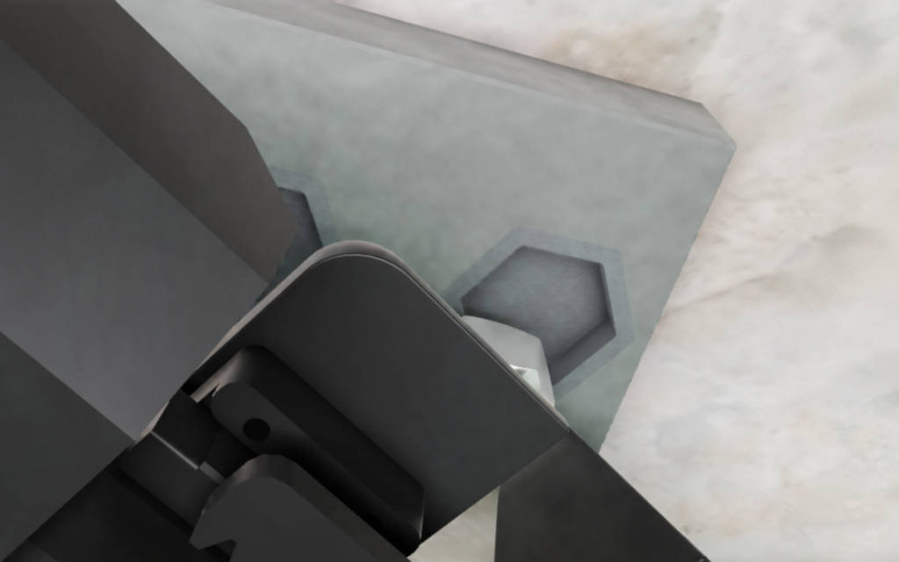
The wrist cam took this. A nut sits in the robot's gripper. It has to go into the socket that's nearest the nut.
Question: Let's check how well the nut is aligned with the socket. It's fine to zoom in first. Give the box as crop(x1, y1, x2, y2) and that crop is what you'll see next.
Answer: crop(210, 100, 640, 530)
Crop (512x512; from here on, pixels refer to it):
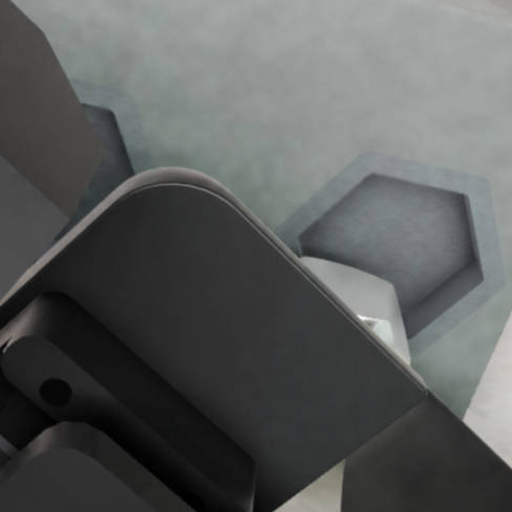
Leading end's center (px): (325, 327)
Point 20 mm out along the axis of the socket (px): (409, 331)
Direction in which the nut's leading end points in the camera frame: [0.13, -0.48, 0.87]
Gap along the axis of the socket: 11 mm
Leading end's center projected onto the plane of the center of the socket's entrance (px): (319, 287)
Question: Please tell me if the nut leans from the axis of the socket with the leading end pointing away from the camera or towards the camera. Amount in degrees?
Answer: 2.1 degrees away
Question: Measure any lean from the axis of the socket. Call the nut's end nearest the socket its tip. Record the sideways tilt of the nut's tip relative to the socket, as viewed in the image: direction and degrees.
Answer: Right, 9.8°
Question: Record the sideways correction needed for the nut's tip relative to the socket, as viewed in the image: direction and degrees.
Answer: Left, 9.8°
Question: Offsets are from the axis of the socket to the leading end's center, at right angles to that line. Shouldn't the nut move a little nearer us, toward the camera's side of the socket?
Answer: Yes
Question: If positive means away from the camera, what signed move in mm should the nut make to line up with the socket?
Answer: -3 mm
